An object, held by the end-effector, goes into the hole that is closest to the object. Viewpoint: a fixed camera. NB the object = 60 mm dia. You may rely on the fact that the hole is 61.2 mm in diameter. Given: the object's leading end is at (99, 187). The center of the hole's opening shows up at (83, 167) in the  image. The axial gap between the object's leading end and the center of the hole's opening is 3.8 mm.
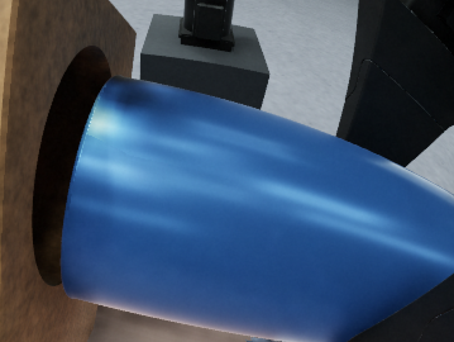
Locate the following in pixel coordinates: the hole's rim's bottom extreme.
(62, 282)
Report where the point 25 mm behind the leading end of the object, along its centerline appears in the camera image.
(191, 208)
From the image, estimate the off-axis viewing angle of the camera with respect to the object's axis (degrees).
78.8°
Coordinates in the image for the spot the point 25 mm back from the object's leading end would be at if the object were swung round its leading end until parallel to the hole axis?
(192, 206)
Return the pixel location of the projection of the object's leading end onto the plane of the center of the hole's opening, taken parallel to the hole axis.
(86, 185)
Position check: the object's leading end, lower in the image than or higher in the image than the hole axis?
lower
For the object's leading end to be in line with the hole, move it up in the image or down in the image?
up
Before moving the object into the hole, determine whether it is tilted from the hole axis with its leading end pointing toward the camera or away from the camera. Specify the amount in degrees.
toward, 1.1°
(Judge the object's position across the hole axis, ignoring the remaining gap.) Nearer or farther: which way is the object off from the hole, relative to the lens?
Farther
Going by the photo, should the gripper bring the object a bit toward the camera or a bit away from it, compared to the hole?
A bit toward the camera, 5.4 mm.
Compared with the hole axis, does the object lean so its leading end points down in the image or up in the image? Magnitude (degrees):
up, 1.1°
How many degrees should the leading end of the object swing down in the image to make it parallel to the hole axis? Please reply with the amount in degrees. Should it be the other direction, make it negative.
1.1
